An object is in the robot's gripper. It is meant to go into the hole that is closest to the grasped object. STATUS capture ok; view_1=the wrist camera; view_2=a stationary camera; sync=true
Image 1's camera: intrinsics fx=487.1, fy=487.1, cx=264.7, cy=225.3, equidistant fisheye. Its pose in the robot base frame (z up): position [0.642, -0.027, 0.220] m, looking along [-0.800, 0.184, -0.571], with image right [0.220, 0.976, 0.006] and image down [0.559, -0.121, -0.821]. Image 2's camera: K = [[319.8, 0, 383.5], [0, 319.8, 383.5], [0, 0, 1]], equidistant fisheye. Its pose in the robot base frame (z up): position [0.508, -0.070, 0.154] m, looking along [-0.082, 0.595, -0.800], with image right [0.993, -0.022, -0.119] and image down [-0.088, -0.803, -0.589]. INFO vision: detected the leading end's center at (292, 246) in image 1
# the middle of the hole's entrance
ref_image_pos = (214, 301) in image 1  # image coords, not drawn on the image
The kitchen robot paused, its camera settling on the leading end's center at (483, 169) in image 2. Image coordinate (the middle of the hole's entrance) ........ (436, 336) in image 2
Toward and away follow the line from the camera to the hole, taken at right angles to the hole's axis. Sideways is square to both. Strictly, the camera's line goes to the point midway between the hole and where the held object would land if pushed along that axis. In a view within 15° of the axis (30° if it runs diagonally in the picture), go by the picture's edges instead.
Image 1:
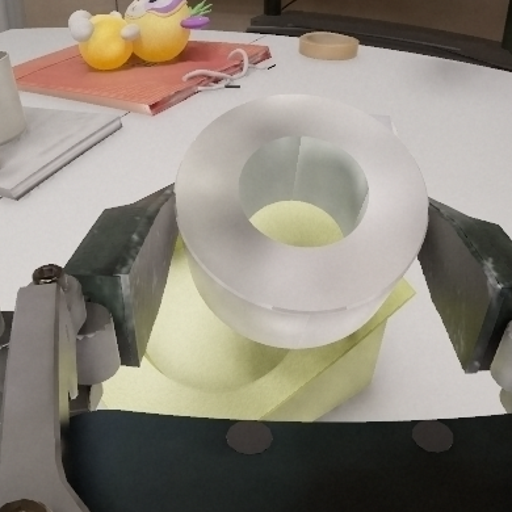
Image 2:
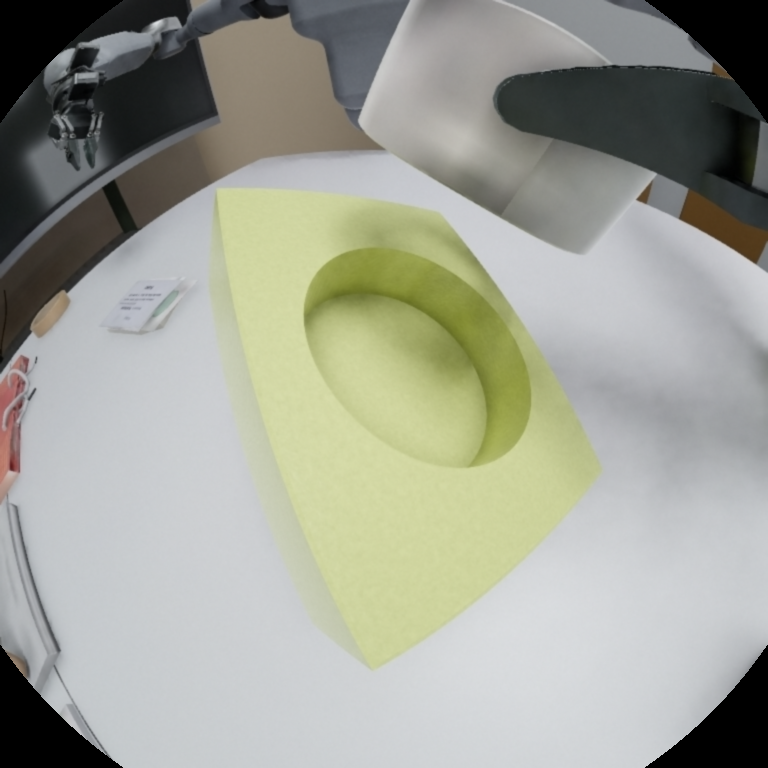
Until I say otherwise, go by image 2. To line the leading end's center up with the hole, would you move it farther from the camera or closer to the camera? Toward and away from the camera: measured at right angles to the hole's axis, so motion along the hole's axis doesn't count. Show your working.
Image 2: leading end at (483, 169), hole at (436, 336)
Image 1: leading end at (292, 246), hole at (214, 301)
Let g be the gap along the axis, d the offset away from image 2's camera, and s the offset to the right in image 2
s ≈ -15.5 mm
In image 2 it looks 39.0 mm out along the axis: 0.79 g + 0.61 d + 0.08 s = 39.0
In image 1 it looks 26.6 mm across the axis (right is positive): 0.85 d - 0.53 s = 26.6
Solving: g = 34.2 mm, d = 21.6 mm
Final answer: Closer
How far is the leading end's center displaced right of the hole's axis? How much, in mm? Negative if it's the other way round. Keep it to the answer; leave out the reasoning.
-15.5
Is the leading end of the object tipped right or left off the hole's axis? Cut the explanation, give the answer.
Right
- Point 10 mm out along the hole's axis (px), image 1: (212, 294)
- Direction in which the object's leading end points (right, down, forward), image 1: [-0.03, 0.47, 0.88]
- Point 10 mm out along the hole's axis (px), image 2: (459, 310)
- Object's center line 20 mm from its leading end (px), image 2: (524, 104)
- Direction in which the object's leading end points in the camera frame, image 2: [-0.34, 0.50, 0.79]
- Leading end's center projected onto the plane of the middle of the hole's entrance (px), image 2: (416, 264)
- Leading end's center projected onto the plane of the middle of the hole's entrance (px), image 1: (284, 280)
